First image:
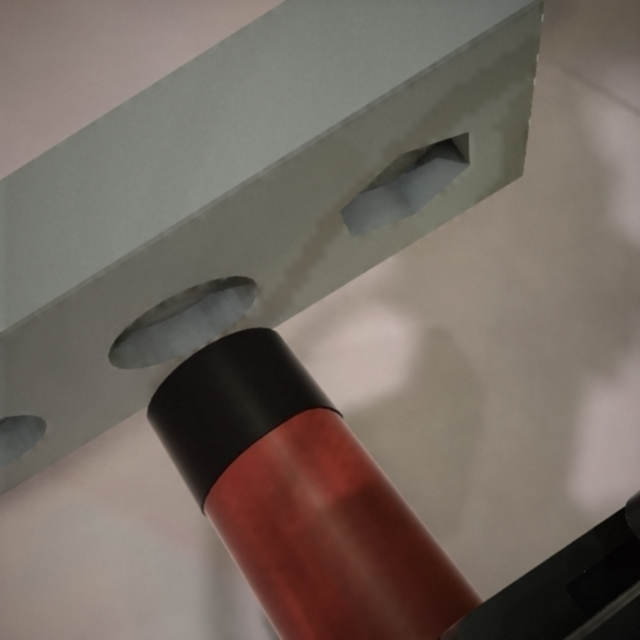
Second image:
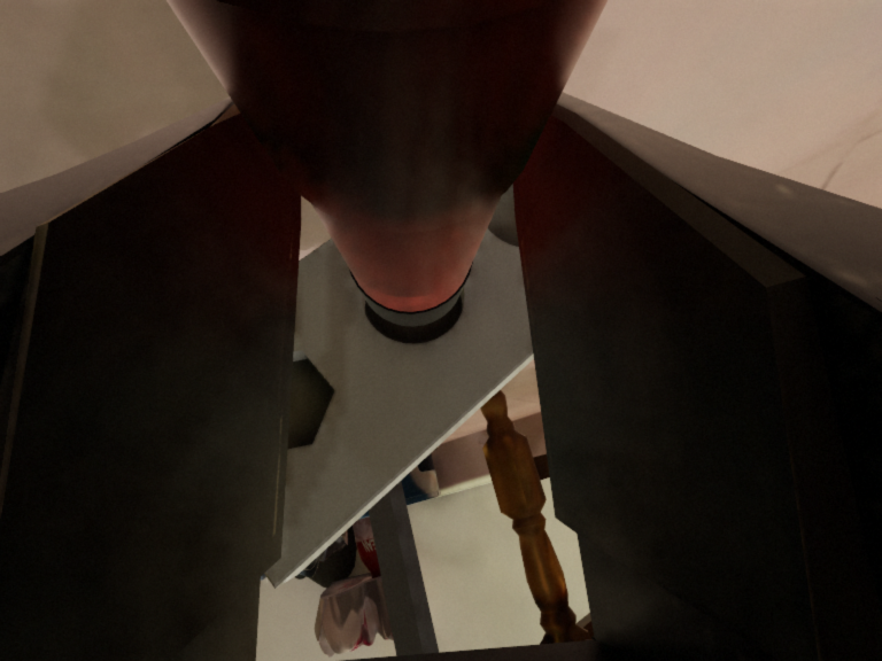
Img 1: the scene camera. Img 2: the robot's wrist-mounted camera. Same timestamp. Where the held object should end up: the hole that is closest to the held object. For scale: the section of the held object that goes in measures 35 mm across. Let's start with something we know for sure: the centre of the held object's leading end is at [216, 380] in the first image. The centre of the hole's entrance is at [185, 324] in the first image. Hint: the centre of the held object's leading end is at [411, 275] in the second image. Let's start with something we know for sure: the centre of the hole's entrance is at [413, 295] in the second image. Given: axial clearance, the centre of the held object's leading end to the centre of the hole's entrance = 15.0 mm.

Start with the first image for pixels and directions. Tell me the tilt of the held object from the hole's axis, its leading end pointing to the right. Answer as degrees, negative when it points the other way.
-5
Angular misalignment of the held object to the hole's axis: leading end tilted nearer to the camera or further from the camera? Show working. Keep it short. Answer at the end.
If it were straight, the held object would be seen about 74° from end-on
It's seen about 65° from end-on
Its rear end leans 74 - 65 = 9° nearer to the camera, so its leading end points further from the camera
Answer: Further
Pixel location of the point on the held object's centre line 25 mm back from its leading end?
[277, 469]
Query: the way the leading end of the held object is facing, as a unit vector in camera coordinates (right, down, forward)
[-0.56, -0.72, 0.41]
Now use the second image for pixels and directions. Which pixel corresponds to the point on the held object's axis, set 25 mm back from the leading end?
[410, 249]
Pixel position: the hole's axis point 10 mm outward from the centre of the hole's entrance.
[413, 282]
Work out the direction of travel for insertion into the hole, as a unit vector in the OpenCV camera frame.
[-0.04, 0.35, 0.94]
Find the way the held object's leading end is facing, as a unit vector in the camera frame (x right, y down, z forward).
[-0.05, 0.17, 0.98]
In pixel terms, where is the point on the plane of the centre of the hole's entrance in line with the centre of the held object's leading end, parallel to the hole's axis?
[412, 294]
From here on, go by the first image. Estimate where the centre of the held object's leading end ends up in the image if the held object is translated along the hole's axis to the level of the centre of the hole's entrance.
[186, 324]
